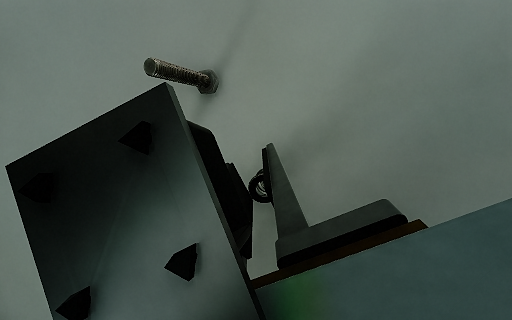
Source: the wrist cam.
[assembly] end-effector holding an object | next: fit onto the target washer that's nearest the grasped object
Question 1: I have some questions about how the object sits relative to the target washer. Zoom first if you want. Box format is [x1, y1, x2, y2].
[210, 130, 310, 230]
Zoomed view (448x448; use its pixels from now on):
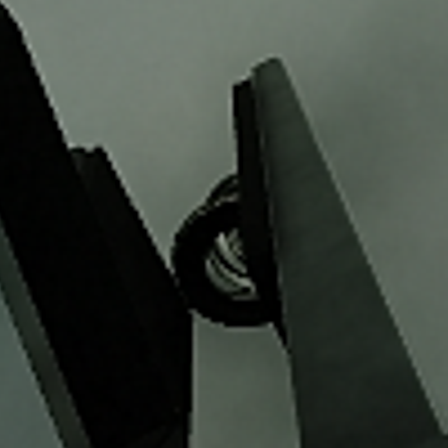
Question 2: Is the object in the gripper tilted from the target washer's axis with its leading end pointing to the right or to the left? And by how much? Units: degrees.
left, 19°
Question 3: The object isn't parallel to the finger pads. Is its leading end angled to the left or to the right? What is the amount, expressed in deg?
Unclear from this view: somewhere between 31° left and 42° right. I'd look again from closer, or from another side.
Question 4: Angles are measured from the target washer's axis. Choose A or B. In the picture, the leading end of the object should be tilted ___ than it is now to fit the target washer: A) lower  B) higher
A
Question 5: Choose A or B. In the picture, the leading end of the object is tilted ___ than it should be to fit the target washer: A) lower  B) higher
B
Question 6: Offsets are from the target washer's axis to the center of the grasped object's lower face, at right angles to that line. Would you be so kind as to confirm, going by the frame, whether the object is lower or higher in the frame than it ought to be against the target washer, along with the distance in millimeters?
Higher, 2 mm
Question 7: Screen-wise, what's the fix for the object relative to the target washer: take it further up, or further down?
Take it further down on the screen.
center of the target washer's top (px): (257, 232)
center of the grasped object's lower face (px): (242, 258)
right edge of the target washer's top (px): (318, 237)
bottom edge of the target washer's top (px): (256, 292)
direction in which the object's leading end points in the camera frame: [0.01, -0.33, 0.94]
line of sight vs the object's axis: 26°
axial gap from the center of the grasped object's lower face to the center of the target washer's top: 21 mm
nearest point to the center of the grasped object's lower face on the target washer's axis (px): (213, 268)
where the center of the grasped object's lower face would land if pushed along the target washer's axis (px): (284, 222)
